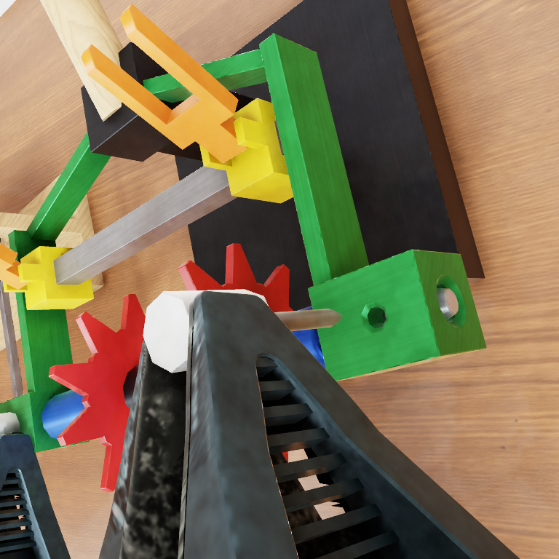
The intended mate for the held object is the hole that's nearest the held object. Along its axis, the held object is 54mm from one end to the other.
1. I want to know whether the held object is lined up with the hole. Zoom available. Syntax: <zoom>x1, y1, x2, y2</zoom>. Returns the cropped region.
<zoom>260, 230, 410, 380</zoom>
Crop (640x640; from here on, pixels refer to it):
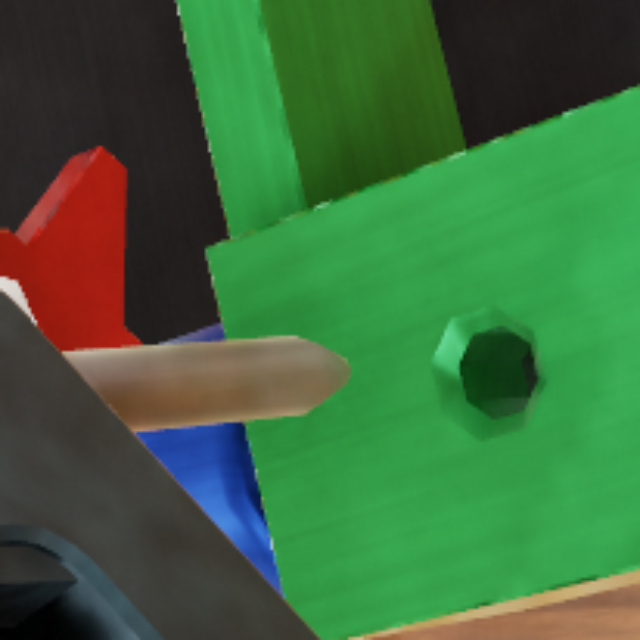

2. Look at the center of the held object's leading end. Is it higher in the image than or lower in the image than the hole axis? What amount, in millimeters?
1 mm higher

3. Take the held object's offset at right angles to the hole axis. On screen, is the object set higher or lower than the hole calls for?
higher

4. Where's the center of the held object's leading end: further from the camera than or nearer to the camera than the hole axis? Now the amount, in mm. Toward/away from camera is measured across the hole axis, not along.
0 mm
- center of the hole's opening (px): (487, 373)
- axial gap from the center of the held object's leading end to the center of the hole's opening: 16 mm
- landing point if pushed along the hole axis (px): (488, 363)
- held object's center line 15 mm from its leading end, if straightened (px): (176, 380)
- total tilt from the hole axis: 1.1 degrees
